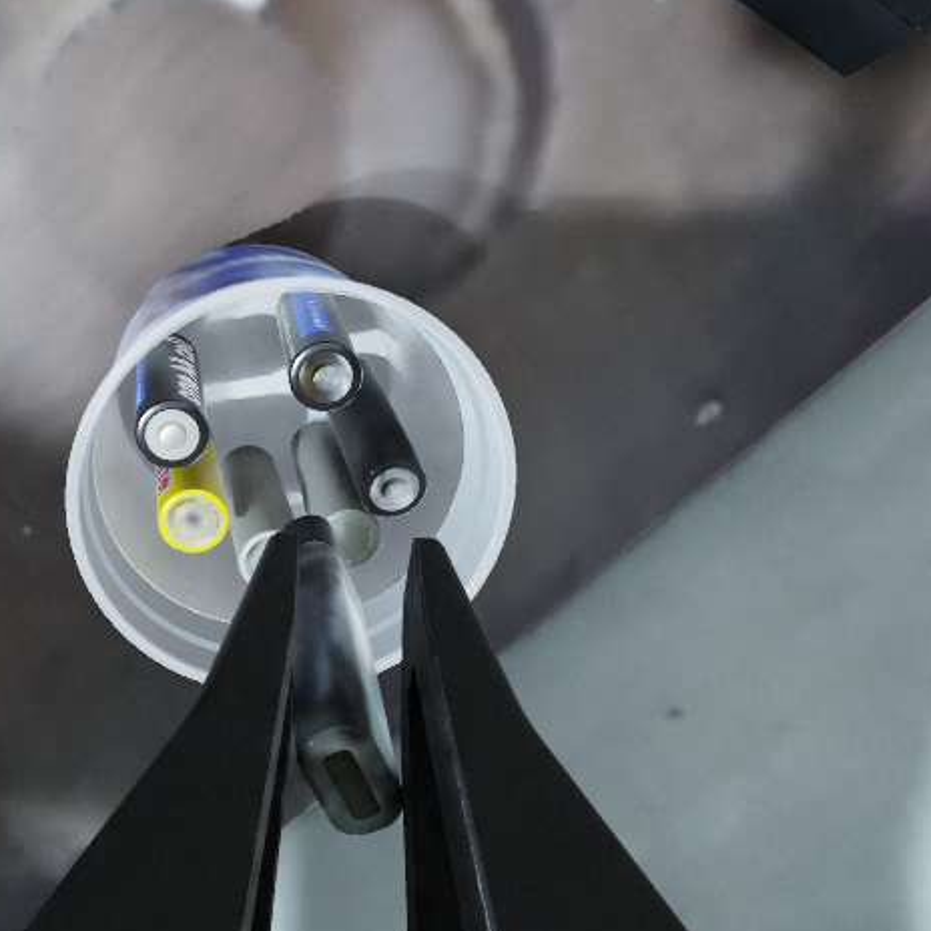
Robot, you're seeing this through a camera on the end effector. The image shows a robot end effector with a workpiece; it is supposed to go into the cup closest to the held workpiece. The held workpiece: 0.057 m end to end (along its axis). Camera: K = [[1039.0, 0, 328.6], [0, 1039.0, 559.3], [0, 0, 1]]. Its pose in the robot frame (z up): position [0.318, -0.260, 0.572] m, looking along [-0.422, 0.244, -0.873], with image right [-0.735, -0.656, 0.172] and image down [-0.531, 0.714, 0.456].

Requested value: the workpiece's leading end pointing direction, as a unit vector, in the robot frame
[-0.06, -0.07, -1.00]
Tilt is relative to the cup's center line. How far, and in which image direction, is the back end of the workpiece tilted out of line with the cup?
5° to the left
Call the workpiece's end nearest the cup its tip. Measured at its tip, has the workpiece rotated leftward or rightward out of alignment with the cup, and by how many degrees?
Rightward, 5°
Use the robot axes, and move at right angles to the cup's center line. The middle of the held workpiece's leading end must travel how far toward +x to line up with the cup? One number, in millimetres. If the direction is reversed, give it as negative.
+0.9
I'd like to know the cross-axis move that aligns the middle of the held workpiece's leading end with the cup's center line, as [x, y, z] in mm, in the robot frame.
[0.9, -0.5, 0.0]
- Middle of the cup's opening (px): [299, 507]
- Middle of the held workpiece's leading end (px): [316, 556]
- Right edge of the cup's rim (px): [500, 435]
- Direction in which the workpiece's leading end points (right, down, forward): [-0.08, -0.48, 0.88]
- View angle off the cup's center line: 26 degrees
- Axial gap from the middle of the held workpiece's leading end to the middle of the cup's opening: 17.7 mm
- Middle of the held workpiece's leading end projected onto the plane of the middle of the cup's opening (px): [300, 512]
